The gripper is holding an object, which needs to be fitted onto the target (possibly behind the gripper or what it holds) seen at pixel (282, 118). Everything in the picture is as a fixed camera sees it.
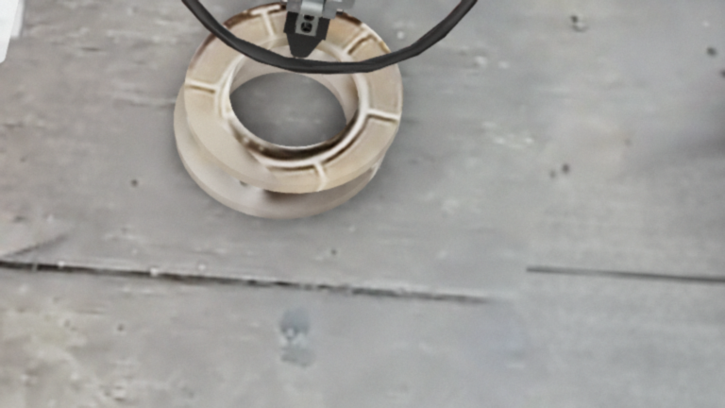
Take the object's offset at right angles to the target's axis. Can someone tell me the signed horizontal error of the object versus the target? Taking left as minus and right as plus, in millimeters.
+5.5 mm
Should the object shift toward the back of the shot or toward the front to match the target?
Toward the front
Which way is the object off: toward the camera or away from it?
Away from the camera, 1.8 mm.
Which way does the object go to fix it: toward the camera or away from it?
Toward the camera, 1.8 mm.
